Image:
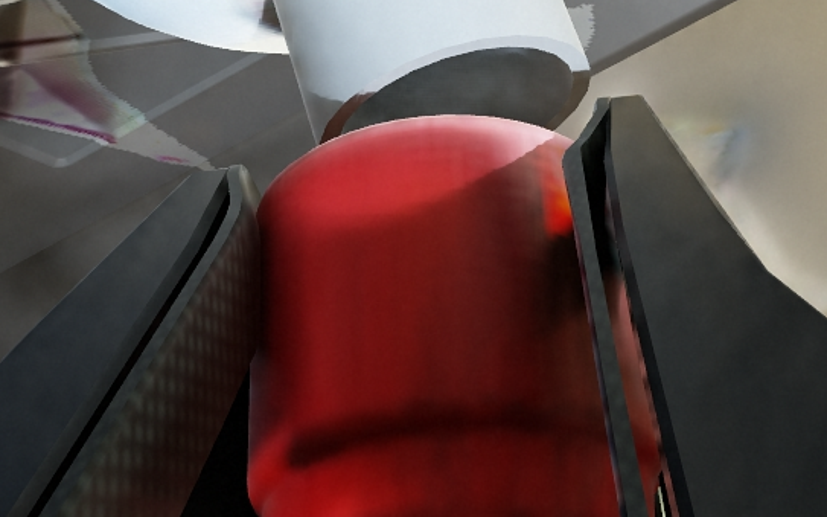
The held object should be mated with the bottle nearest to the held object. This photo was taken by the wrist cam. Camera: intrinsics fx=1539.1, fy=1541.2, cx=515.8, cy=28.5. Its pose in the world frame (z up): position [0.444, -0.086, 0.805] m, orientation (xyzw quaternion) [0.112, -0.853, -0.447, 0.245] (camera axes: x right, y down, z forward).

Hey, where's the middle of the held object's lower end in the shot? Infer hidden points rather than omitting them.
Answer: x=441, y=206

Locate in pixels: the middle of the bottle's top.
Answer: x=457, y=116

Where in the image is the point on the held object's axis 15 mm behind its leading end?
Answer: x=452, y=392

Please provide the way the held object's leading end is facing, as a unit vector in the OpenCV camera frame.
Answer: [-0.08, -0.80, 0.59]

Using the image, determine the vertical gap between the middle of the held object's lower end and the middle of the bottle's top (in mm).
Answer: 7.1 mm

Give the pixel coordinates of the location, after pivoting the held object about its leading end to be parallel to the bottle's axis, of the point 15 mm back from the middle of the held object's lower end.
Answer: x=502, y=389

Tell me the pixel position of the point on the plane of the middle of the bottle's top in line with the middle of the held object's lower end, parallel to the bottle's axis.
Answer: x=414, y=127

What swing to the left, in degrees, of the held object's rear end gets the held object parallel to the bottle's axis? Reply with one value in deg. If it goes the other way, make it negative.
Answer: -13

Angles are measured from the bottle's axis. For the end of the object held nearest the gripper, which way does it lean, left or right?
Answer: left

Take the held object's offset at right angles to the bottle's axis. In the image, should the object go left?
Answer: No

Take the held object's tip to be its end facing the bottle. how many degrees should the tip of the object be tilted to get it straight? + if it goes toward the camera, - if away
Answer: +8°

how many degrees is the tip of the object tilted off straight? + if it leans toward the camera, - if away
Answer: -8°

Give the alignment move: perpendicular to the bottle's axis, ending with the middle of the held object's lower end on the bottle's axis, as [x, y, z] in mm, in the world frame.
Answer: [-3.3, -1.3, 0.0]

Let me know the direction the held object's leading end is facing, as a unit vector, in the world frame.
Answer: [-0.26, -0.01, -0.97]

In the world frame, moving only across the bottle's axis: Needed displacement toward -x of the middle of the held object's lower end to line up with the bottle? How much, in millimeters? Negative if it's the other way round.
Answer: 3.3

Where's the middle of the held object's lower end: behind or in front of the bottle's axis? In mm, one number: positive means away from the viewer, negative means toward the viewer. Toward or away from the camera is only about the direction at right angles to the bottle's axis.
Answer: -0.6

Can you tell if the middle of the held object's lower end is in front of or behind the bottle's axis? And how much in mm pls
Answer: In front, 0.6 mm
